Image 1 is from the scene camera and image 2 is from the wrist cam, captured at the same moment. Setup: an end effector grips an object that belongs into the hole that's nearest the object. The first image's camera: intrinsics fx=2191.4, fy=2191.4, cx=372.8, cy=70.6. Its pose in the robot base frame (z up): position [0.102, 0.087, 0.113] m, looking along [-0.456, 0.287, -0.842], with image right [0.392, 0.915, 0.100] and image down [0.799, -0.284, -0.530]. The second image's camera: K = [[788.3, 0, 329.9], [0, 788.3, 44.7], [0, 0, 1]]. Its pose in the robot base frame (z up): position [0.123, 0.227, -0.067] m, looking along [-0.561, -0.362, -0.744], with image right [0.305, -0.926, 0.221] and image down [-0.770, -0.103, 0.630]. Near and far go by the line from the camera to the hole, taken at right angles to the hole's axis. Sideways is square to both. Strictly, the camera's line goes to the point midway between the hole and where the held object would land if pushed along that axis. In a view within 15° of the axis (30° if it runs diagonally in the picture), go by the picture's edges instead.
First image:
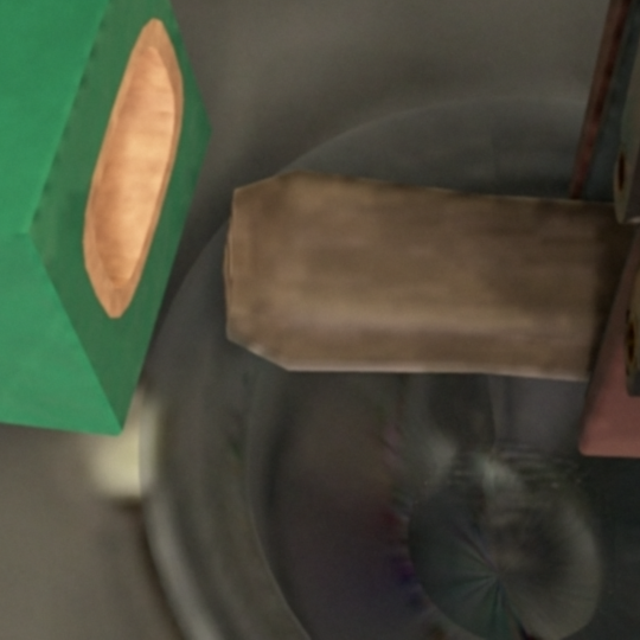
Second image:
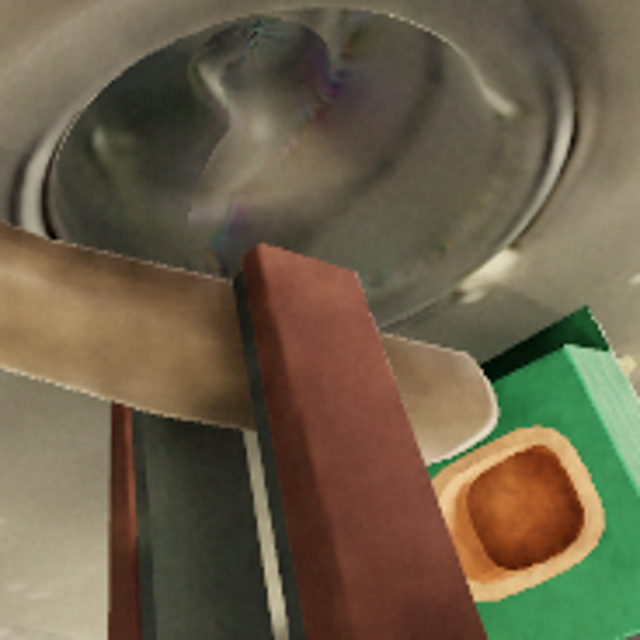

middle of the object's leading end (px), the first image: (222, 262)
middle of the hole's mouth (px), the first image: (136, 166)
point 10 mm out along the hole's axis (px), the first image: (216, 174)
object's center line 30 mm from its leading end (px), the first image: (463, 280)
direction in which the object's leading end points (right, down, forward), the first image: [-0.99, -0.08, -0.09]
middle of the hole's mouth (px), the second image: (507, 512)
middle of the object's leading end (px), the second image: (462, 417)
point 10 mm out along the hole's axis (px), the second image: (488, 518)
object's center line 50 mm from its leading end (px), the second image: (264, 366)
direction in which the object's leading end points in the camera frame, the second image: [0.72, 0.42, 0.55]
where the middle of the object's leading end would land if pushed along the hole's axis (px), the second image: (477, 417)
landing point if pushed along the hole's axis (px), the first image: (161, 255)
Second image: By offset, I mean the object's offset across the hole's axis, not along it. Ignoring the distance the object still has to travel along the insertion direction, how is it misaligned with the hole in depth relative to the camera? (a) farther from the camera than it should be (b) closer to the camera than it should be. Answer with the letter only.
a
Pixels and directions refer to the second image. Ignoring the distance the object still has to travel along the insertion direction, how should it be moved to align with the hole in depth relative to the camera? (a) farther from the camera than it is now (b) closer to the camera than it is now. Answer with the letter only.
b
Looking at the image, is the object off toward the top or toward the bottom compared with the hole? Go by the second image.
It's off toward the top of the image.
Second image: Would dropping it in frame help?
Yes
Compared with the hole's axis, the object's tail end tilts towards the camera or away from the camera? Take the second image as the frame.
away
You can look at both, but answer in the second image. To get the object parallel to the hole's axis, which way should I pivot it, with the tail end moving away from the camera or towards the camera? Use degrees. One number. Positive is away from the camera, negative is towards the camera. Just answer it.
-14
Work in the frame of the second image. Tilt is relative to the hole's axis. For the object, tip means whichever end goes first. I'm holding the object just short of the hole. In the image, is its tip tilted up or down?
Down
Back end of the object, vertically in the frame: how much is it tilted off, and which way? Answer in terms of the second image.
12°, up
